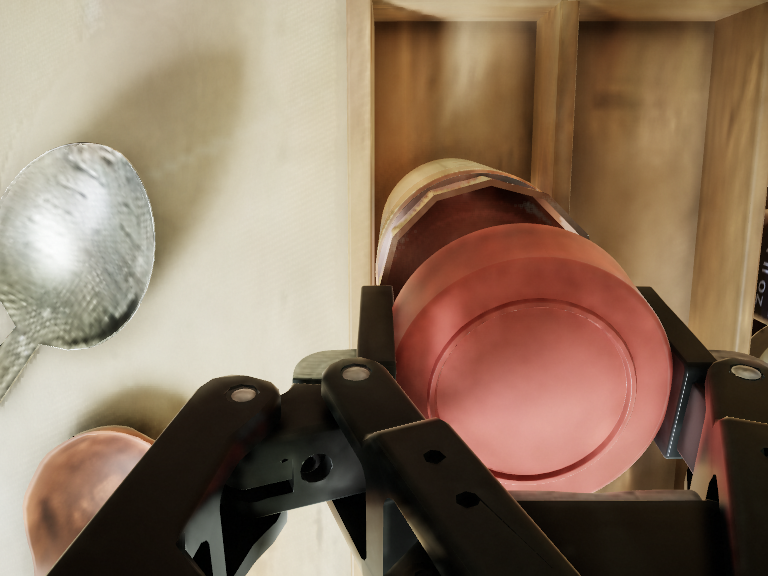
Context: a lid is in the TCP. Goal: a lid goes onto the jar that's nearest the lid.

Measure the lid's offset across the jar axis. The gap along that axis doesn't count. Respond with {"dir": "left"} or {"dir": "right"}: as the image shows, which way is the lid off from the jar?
{"dir": "right"}
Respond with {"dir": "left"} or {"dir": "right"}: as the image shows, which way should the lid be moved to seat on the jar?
{"dir": "left"}
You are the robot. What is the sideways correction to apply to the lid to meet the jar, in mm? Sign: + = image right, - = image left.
-4.3 mm
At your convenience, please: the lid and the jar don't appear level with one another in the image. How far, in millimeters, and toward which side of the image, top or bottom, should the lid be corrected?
Toward the top, 10.9 mm
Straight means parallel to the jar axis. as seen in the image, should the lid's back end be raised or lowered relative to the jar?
it should be raised.
